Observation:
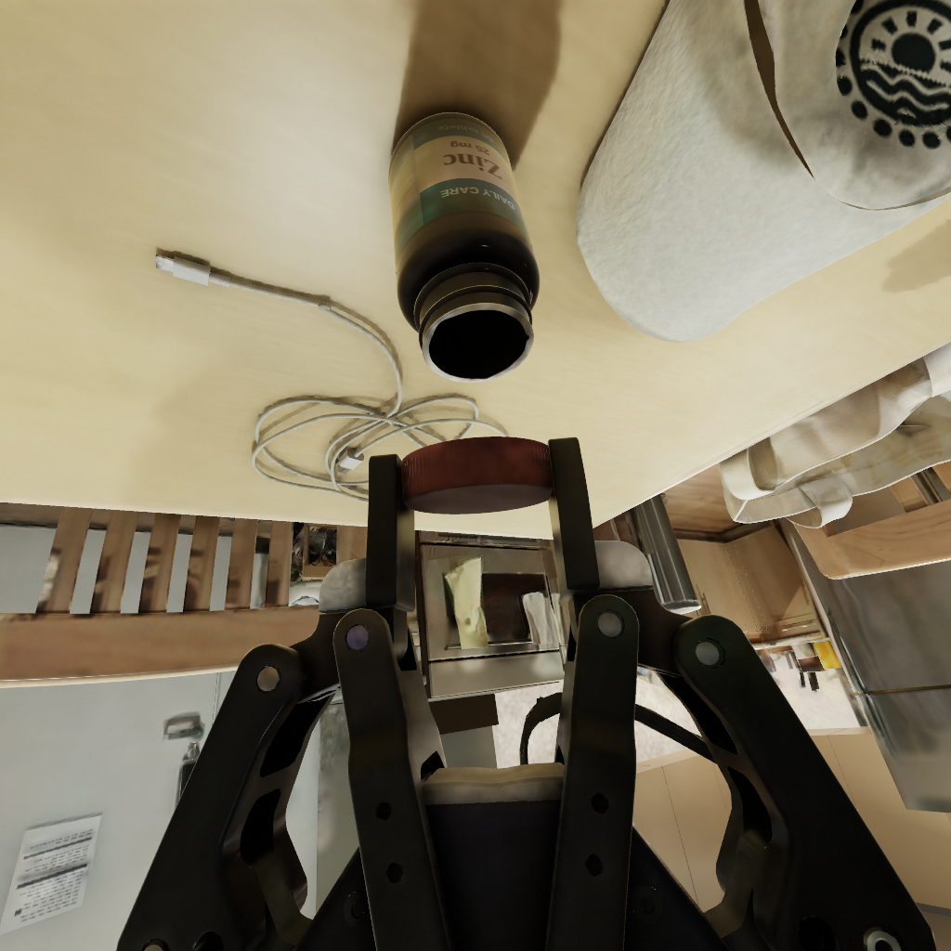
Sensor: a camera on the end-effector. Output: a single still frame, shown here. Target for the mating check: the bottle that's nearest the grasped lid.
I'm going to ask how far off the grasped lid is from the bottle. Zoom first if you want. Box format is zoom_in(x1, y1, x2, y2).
zoom_in(280, 230, 620, 570)
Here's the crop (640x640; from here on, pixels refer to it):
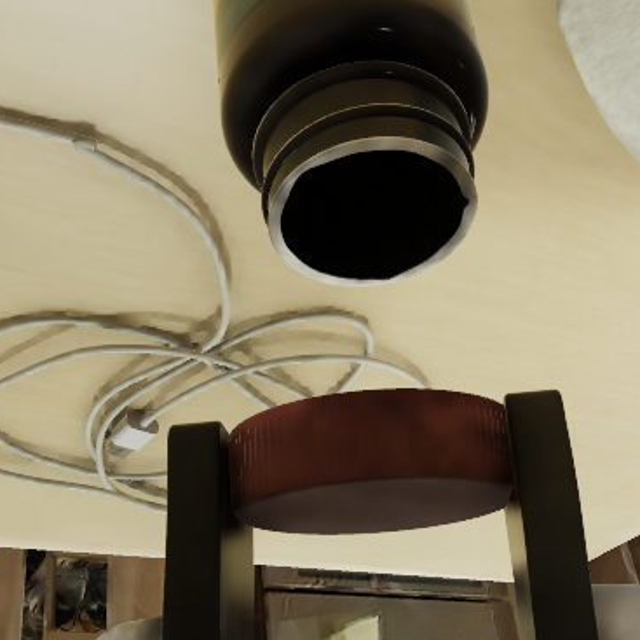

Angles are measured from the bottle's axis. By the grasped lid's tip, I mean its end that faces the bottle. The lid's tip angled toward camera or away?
toward

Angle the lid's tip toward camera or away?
away

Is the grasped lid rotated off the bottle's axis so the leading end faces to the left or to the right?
Right

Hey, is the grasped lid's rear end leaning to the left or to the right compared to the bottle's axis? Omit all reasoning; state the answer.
Left

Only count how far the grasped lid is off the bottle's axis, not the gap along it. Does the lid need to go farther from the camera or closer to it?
Farther from the camera, by 2.1 mm.
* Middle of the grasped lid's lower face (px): [372, 435]
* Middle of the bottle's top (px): [373, 222]
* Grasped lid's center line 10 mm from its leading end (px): [377, 503]
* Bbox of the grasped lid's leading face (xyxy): [227, 387, 516, 470]
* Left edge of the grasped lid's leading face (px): [230, 447]
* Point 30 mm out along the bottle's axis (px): [399, 376]
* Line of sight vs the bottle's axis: 49°
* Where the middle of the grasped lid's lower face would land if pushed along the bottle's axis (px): [340, 218]
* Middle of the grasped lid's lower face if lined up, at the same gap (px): [409, 436]
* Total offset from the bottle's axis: 5.8 mm
